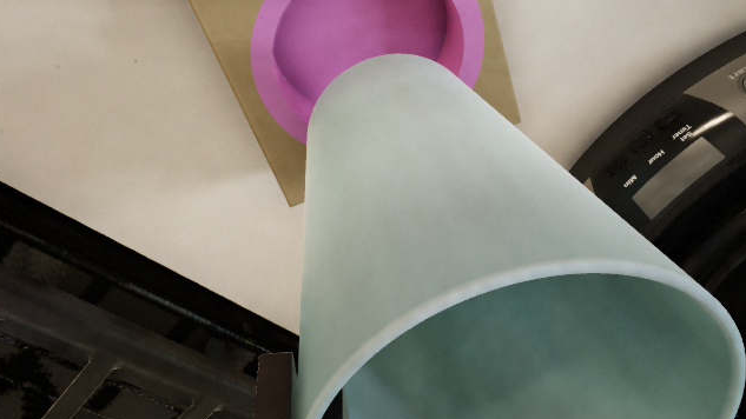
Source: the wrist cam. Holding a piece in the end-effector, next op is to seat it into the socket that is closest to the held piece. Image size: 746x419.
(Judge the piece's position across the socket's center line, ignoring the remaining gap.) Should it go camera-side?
Yes.
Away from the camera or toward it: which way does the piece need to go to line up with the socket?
toward
